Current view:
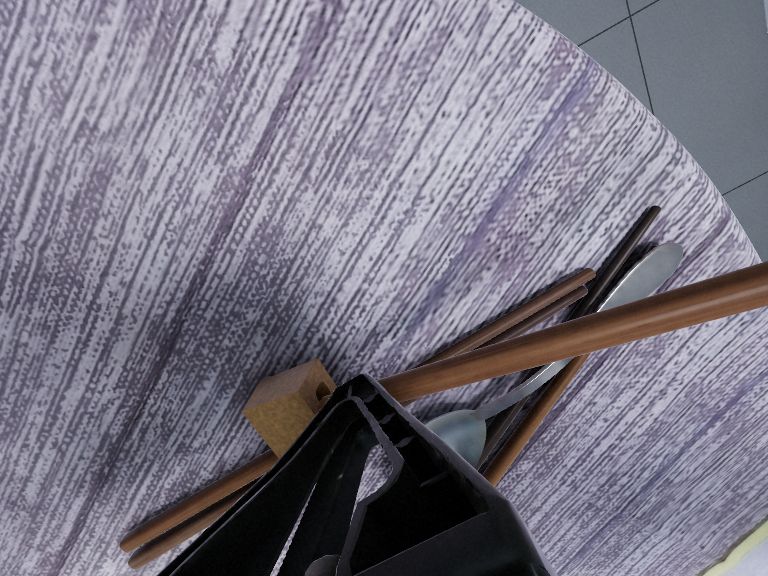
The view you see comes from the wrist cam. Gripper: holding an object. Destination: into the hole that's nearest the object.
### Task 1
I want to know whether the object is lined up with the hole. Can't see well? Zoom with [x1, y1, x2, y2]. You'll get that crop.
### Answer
[260, 370, 370, 480]
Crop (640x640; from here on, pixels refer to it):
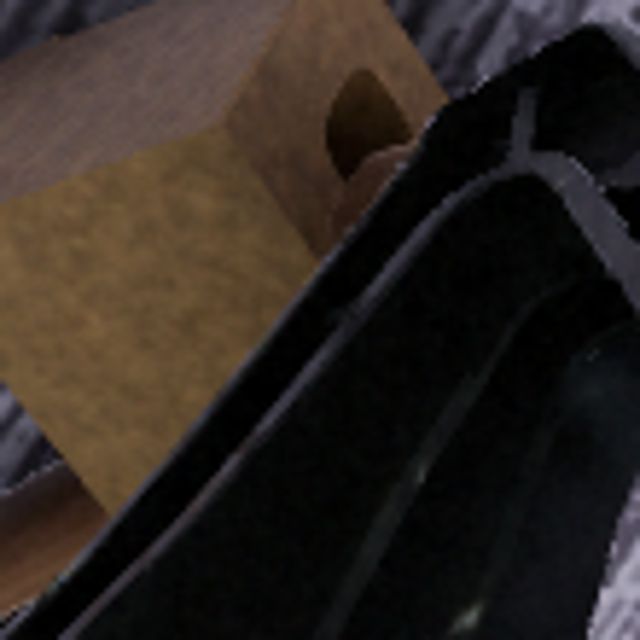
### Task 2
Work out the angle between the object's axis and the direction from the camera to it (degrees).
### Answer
47
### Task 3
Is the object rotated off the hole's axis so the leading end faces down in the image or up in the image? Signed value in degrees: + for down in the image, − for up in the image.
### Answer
-1
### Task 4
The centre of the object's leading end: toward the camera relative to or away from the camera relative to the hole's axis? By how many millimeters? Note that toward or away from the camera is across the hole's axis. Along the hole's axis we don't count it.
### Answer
7.0 mm toward
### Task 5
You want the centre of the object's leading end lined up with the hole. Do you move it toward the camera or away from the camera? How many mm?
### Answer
7.0 mm away
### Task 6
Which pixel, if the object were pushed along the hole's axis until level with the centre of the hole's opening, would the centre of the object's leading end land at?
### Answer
(326, 242)
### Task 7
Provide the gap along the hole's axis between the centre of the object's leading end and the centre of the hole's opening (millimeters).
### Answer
3.5
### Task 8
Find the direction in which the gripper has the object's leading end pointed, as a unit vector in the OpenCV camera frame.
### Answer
[-0.82, 0.38, 0.42]
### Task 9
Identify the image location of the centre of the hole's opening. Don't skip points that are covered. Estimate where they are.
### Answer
(371, 141)
